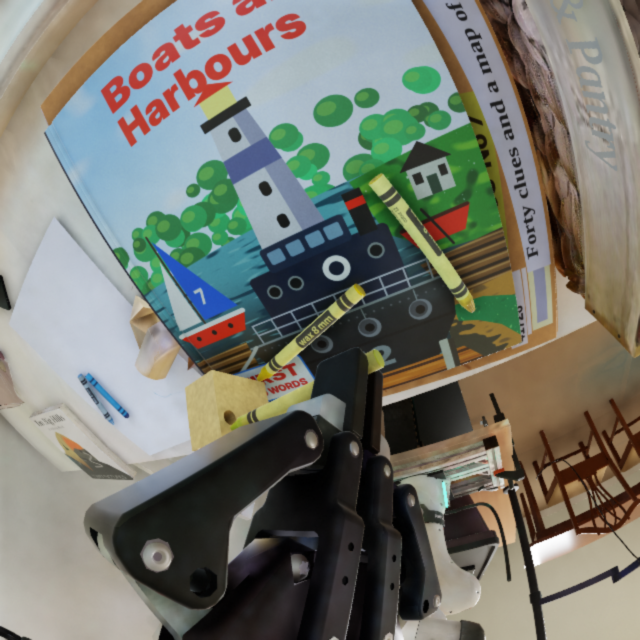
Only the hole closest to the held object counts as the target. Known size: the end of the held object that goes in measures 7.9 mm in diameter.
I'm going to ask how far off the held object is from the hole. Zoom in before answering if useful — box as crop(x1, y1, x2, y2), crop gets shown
crop(190, 380, 290, 480)
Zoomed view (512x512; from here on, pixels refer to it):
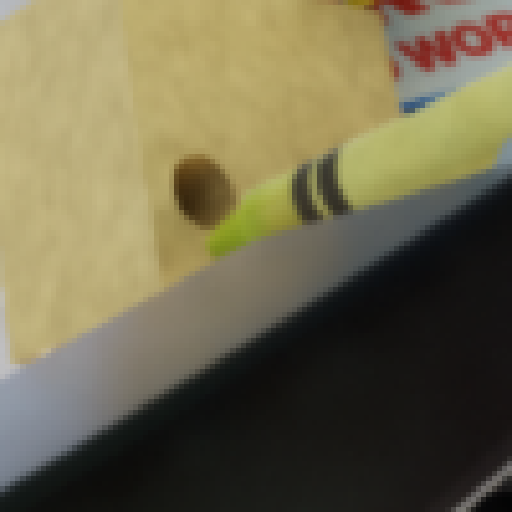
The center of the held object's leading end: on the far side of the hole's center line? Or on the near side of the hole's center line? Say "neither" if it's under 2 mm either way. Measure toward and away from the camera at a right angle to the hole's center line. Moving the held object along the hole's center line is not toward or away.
near side
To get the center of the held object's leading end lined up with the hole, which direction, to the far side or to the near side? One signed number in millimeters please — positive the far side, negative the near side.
5
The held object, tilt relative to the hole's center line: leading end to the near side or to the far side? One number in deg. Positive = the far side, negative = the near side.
1.3
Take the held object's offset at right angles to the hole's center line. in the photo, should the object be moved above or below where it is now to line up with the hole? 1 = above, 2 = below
1
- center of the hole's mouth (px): x=204, y=192
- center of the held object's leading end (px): x=213, y=248
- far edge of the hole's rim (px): x=229, y=180
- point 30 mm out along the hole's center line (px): x=394, y=96
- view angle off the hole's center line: 44.7 degrees
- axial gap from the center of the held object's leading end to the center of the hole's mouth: 3 mm
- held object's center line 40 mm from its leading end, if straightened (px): x=488, y=118
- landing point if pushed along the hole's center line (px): x=197, y=256
